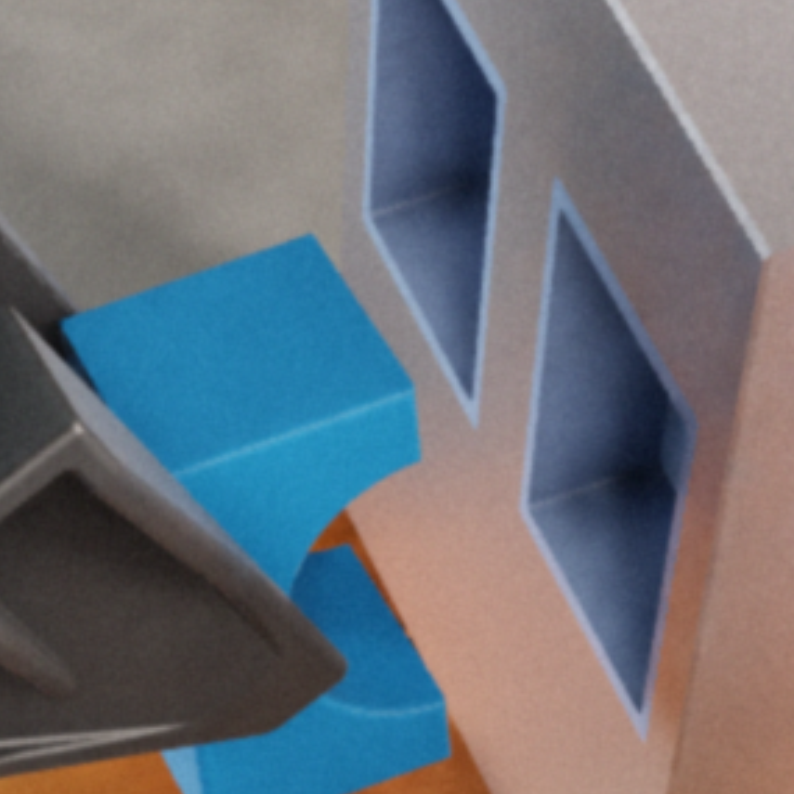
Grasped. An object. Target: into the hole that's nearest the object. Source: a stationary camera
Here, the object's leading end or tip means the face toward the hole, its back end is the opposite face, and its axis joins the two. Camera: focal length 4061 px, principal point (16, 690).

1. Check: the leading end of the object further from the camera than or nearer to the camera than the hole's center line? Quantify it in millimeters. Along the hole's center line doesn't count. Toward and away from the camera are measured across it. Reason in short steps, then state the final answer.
Leading end at (383, 500), hole at (601, 470)
Gap along the axis ≈ 28.5 mm
Pushed straight in, it lands at (610, 421)
Its miss has a component of 24.7 px nearer to the camera
Scale that way ≈ 2.57 px/mm
Offset = 24.7 / 2.57 = 9.6 mm
Answer: Nearer, 9.6 mm
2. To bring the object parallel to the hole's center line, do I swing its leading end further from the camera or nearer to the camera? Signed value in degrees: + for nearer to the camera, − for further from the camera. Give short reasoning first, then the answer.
Leading end at (383, 500)
10 mm back along its center line: (302, 529)
If it were straight, that would be at (302, 528)
The difference has a component of 0.2 px further from the camera
At about 1.96 px/mm, that's 0.2 / 1.96 = 0.1 mm
Its back end leans asin(0.1 / 10) = 1° that way, so its leading end points nearer to the camera
Answer: -1
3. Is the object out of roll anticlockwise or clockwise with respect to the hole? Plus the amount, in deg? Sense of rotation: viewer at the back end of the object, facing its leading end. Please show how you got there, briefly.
Across its leading end, its midline runs from (332, 421) to (436, 583)
Matched to the hole, that would run from (331, 401) to (437, 603)
So it's rolled about 14° anticlockwise
Answer: Anticlockwise, 14 deg
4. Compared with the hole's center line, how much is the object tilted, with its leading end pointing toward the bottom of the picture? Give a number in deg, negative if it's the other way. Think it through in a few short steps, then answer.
Leading end at (383, 500)
10 mm back along its center line: (302, 529)
If it were straight, that would be at (302, 528)
The difference has a component of 0.8 px toward the bottom of the picture
At about 8.76 px/mm, that's 0.8 / 8.76 = 0.1 mm
Its back end leans asin(0.1 / 10) = 1° that way, so its leading end points toward the top of the picture
Answer: -1
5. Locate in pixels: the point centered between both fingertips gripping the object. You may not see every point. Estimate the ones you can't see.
(250, 615)
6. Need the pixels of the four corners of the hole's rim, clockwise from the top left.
(559, 204), (687, 428), (640, 717), (527, 507)
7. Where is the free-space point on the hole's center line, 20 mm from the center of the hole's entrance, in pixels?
(445, 525)
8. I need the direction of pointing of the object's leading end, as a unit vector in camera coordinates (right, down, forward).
[0.93, -0.33, 0.14]
